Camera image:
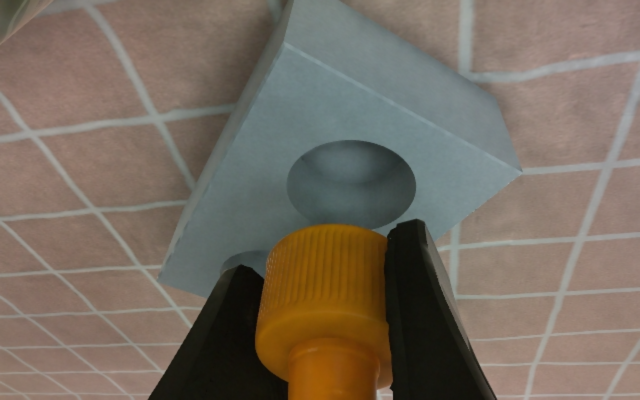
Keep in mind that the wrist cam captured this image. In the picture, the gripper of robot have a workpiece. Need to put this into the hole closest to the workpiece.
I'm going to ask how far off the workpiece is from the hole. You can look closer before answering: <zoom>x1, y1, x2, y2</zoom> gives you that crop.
<zoom>160, 20, 540, 400</zoom>
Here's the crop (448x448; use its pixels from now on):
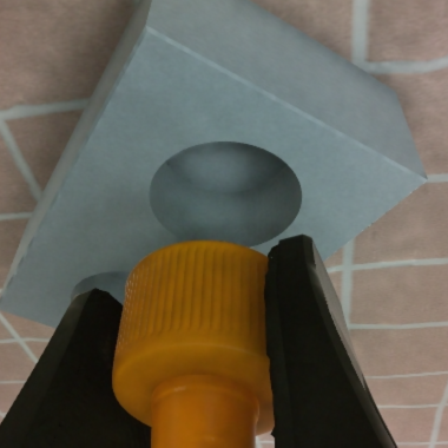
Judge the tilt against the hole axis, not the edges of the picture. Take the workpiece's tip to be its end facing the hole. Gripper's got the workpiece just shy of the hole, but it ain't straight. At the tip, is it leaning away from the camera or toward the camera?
Away
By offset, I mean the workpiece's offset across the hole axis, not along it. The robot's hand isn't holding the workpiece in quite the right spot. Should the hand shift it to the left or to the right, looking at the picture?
It should shift it to the right.
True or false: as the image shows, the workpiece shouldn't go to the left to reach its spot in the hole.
True
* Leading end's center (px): (210, 298)
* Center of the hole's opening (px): (224, 201)
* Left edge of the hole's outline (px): (149, 198)
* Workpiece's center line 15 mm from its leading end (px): (205, 372)
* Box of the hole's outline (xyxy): [149, 141, 301, 249]
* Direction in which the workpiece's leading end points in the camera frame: [0.09, -0.67, 0.74]
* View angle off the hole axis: 45°
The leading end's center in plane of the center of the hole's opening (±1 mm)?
No
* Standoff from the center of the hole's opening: 24.9 mm
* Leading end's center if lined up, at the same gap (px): (221, 298)
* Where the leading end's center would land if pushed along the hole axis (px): (214, 201)
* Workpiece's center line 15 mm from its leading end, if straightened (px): (206, 375)
